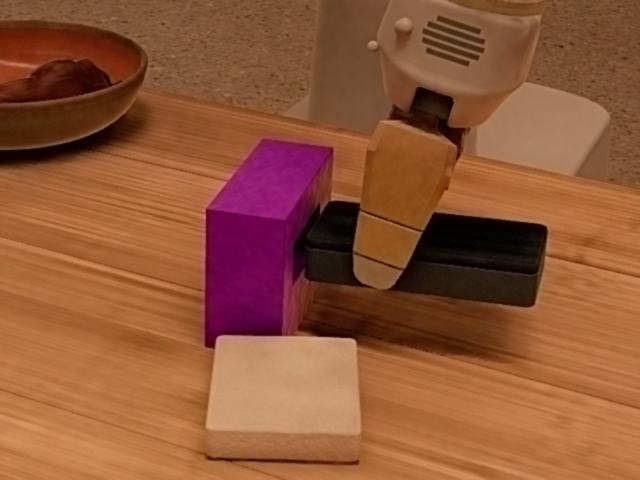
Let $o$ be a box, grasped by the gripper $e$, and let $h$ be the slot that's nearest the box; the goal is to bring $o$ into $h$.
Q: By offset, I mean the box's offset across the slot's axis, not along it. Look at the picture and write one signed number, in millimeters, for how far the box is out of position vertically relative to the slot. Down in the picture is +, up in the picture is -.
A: -3.7 mm
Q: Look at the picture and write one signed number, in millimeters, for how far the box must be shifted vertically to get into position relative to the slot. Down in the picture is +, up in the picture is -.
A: +3.7 mm
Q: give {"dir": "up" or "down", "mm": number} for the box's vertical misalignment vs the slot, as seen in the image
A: {"dir": "up", "mm": 3.7}
